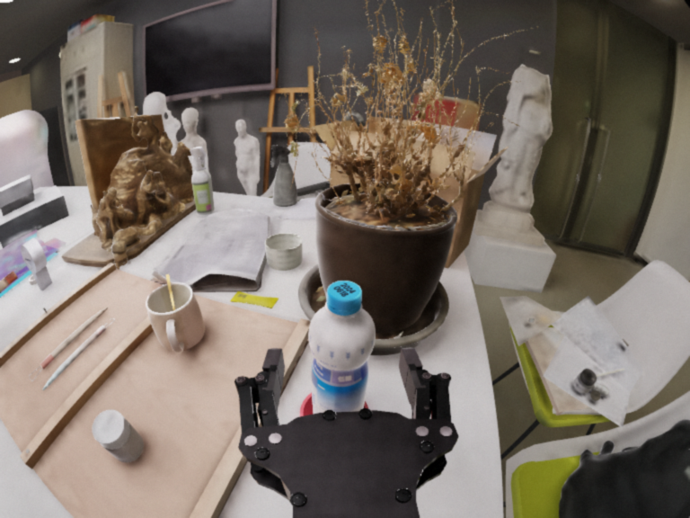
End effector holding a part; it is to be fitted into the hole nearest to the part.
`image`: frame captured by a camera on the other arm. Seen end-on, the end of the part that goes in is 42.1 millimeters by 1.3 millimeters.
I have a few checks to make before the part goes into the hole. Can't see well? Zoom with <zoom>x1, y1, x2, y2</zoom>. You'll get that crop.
<zoom>0, 220, 100, 320</zoom>
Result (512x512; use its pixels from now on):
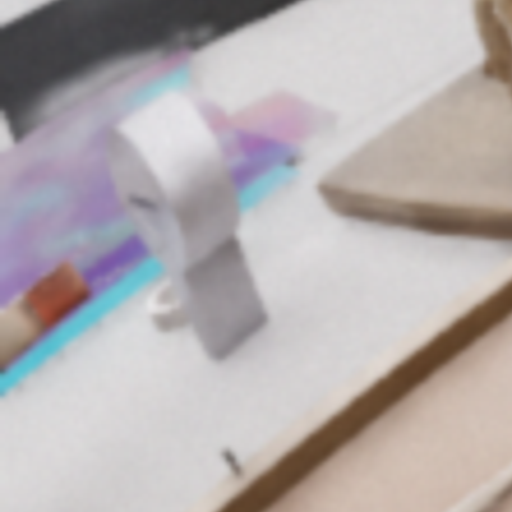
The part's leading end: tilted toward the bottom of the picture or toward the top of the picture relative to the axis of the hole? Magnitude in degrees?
up, 1°
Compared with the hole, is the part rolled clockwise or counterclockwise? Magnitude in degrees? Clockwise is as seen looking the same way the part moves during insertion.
clockwise, 29°
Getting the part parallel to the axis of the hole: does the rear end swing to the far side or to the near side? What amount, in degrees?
0°
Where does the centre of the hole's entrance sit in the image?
[143, 203]
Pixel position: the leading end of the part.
[146, 223]
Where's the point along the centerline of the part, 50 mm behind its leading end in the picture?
[78, 278]
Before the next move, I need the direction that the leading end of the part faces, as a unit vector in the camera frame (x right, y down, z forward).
[0.14, -0.51, 0.85]
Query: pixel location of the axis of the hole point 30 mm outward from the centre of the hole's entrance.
[102, 234]
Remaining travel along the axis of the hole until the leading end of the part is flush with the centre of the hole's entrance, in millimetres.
Unclear from this far: roughly 0 to 73 mm. A closer look would help.
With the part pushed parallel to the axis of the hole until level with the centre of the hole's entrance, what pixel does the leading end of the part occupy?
[150, 220]
